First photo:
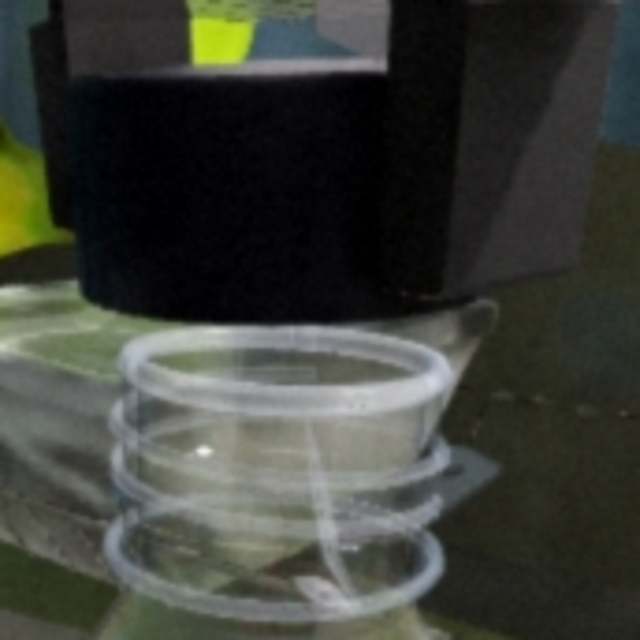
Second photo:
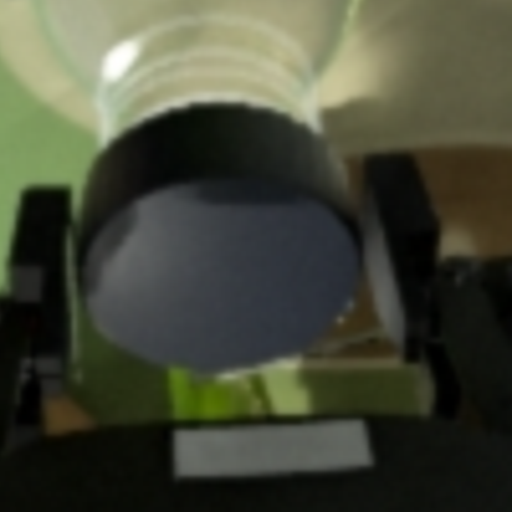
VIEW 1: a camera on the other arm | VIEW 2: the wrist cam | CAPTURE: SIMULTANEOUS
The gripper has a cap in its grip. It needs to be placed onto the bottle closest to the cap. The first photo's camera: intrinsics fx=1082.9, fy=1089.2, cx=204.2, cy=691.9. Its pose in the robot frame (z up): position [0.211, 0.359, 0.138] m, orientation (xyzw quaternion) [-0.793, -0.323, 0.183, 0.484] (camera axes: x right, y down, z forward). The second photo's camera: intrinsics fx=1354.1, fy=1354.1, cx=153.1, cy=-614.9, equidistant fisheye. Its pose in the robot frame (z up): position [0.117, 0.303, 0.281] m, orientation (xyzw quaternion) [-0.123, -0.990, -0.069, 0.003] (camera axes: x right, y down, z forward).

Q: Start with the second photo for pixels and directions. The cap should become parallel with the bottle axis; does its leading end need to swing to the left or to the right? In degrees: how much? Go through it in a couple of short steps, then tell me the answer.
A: Leading end at (215, 206)
10 mm back along its center line: (218, 247)
If it were straight, that would be at (219, 251)
The difference has a component of 0.5 px to the left
At about 7.05 px/mm, that's 0.5 / 7.05 = 0.1 mm
Its tail end leans asin(0.1 / 10) = 1° that way, so its leading end points to the right
So: Left, 1°
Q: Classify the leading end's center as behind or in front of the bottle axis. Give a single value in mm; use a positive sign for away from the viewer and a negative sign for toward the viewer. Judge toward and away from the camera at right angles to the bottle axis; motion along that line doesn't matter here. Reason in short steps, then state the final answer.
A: The second photo: leading end at (215, 206), bottle at (214, 179)
The first photo: leading end at (287, 281), bottle at (283, 351)
Let g be the gap along the axis, d the offset away from the second photo's camera, and s the offset to the right in the second photo
s ≈ -0.3 mm
In the second photo it looks 4.2 mm out along the axis: 0.66 g + 0.75 d = 4.2
In the first photo it looks 6.4 mm out along the axis: 0.98 g + 0.12 d + 0.13 s = 6.4
Solving: g = 6.6 mm, d = -0.2 mm
So: -0.2
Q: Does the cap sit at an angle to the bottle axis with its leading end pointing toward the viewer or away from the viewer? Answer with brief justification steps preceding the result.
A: Leading end at (215, 206)
10 mm back along its center line: (218, 247)
If it were straight, that would be at (219, 251)
The difference has a component of 3.4 px toward the viewer
At about 4.69 px/mm, that's 3.4 / 4.69 = 0.7 mm
Its tail end leans asin(0.7 / 10) = 4° that way, so its leading end points away from the viewer
So: Away
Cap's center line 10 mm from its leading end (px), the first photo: (288, 166)
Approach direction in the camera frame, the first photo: [-0.02, 0.89, 0.46]
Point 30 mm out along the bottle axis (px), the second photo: (227, 316)
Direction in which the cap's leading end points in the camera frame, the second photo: [-0.01, -0.06, 1.00]
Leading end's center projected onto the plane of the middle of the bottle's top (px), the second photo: (212, 179)
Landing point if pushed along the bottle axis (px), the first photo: (283, 351)
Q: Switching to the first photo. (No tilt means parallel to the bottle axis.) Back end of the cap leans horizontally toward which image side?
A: Left
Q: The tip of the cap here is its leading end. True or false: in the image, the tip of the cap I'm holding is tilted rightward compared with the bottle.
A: True
